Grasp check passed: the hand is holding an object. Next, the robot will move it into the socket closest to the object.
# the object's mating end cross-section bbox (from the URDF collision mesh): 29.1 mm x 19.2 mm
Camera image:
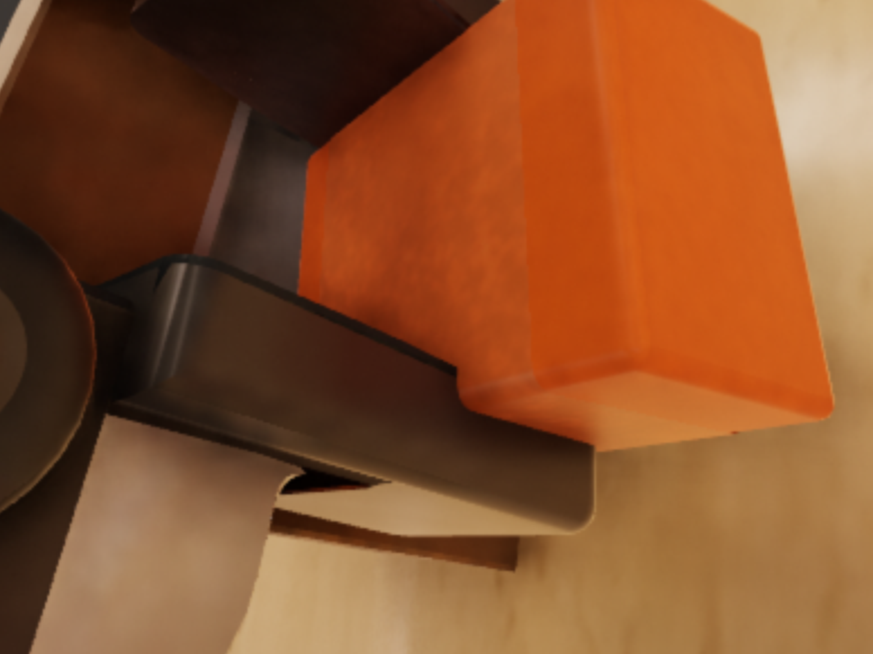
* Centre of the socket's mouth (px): (323, 225)
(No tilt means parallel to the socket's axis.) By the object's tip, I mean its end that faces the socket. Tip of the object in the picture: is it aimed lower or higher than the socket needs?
lower
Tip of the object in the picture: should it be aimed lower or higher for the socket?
higher
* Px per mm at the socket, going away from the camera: 7.7
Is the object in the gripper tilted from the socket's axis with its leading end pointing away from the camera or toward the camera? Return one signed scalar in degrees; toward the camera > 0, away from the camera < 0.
-3
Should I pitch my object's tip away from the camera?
No.
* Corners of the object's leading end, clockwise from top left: (304, 150), (457, 199), (459, 468), (279, 455)
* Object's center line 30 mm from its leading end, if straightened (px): (650, 247)
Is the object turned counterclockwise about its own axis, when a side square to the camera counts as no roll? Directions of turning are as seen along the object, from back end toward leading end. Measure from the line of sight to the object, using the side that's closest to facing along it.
No
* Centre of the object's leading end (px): (381, 308)
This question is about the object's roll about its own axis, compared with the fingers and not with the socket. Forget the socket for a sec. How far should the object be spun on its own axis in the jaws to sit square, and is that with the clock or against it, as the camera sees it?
8 degrees with the clock
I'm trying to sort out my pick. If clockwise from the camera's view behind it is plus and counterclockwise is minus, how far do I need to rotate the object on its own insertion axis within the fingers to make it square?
8°
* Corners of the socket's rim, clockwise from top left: (268, 49), (424, 141), (379, 403), (182, 342)
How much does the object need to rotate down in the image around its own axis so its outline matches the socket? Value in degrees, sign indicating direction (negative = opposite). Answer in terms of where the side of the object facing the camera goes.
-7
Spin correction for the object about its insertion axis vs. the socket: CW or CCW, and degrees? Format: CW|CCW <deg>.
CW 7
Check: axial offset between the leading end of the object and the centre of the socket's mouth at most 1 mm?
No
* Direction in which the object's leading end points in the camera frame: [-0.60, 0.32, 0.74]
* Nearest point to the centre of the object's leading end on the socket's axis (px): (364, 209)
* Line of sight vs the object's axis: 36°
